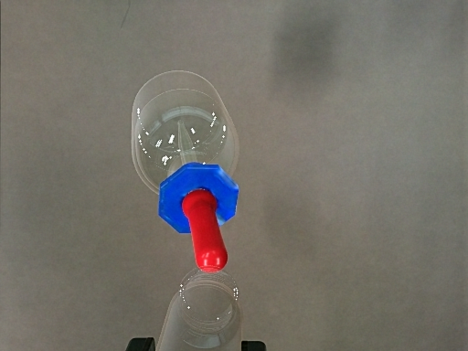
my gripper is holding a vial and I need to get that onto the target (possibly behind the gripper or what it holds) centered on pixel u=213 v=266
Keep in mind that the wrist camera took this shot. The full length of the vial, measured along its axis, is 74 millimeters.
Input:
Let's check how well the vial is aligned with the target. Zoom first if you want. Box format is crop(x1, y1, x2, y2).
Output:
crop(110, 181, 280, 351)
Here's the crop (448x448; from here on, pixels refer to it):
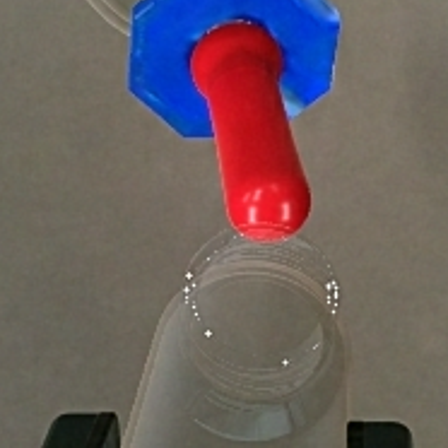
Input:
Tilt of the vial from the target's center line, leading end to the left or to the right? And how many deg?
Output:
right, 8°
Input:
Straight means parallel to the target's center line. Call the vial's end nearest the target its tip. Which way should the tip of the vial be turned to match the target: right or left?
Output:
Left
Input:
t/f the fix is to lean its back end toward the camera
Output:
false
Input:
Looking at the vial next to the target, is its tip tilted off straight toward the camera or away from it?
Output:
Its tip is tilted off away from the camera.
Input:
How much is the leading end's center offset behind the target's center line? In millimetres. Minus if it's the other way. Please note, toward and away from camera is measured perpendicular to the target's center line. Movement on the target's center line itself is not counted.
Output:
7.5
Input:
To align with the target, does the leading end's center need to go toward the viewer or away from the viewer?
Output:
toward
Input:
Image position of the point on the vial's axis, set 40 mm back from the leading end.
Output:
(240, 442)
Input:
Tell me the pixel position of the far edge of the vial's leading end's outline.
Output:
(273, 368)
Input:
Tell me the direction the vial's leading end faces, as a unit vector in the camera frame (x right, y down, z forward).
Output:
[0.02, -0.21, 0.98]
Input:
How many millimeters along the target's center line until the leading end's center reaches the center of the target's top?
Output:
6.0 mm
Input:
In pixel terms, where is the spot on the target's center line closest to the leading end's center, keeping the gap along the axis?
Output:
(280, 251)
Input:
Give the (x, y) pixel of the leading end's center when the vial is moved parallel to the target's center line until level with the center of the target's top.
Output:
(256, 267)
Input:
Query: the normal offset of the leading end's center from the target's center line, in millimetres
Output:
8.5 mm
